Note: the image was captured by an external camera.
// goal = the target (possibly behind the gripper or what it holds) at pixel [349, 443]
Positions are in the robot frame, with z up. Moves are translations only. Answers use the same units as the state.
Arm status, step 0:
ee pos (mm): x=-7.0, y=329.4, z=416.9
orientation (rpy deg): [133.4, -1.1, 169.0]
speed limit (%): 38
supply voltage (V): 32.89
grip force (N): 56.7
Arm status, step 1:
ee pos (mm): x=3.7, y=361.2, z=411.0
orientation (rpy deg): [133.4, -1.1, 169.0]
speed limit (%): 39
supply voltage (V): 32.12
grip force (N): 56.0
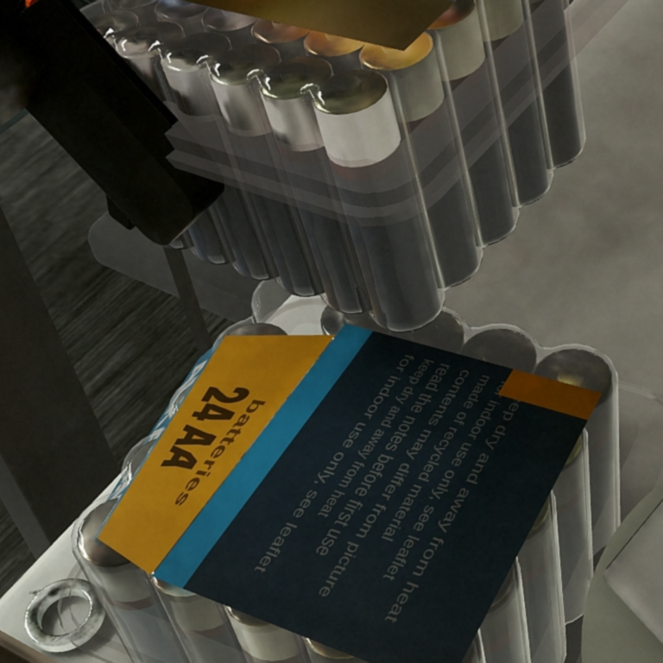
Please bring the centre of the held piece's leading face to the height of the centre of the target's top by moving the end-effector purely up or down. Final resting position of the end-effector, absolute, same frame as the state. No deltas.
x=3.7, y=361.2, z=384.4
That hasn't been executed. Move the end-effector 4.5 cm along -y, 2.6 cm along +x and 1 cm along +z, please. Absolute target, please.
x=29.7, y=316.2, z=421.0
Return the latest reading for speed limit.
39%
